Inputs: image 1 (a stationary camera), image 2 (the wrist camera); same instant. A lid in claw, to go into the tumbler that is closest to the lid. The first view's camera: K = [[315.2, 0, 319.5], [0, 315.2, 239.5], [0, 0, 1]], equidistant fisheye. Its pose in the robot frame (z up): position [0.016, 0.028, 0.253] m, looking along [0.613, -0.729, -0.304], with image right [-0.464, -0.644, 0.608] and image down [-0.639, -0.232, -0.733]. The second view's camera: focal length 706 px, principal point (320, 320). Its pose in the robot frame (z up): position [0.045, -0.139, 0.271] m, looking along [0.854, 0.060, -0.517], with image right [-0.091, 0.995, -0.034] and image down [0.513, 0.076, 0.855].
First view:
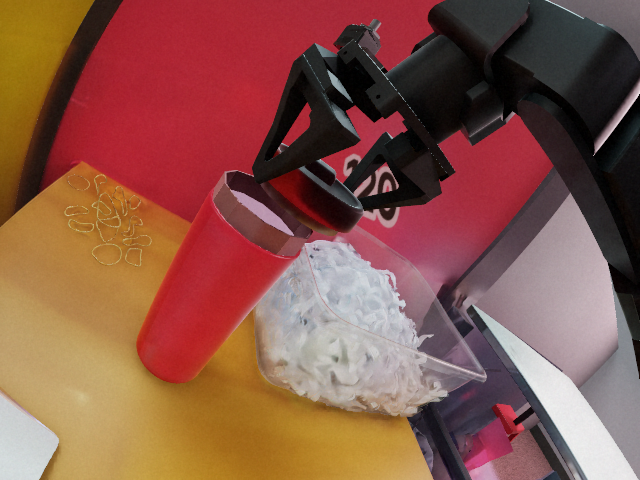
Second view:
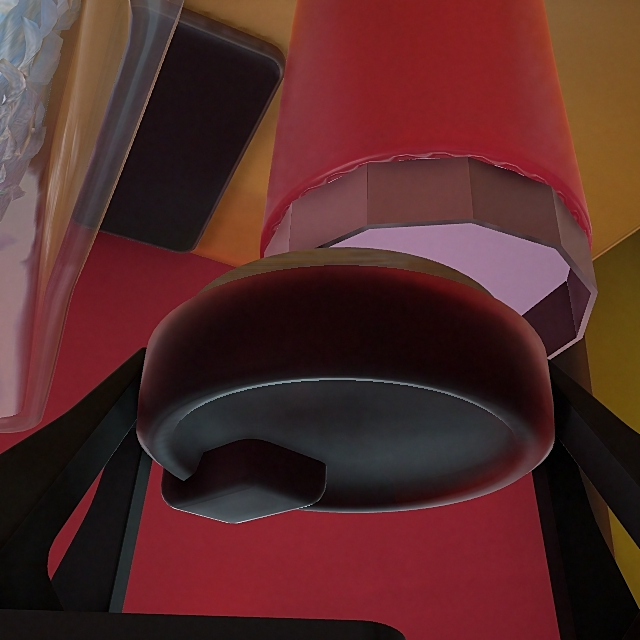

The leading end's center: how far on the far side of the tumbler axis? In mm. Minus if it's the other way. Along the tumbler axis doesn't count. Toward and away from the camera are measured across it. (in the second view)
-7.3
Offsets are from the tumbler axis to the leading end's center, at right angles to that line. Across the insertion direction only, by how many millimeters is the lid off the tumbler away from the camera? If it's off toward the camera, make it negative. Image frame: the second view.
-7.3 mm
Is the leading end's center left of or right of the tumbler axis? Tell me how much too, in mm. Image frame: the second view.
Left, 18.3 mm
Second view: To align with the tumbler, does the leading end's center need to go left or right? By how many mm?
Right, 18.3 mm
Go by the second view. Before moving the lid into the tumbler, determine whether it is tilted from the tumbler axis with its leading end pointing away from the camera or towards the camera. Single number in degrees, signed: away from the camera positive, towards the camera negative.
-1
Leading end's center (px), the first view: (298, 203)
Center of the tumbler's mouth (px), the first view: (269, 202)
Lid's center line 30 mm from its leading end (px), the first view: (323, 171)
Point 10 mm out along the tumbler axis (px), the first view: (277, 191)
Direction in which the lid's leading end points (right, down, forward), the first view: [-0.60, 0.74, 0.30]
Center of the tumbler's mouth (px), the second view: (423, 321)
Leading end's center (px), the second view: (344, 343)
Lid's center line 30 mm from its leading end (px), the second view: (341, 473)
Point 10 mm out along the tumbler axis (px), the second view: (425, 359)
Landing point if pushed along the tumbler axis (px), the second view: (344, 306)
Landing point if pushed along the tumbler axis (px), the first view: (290, 213)
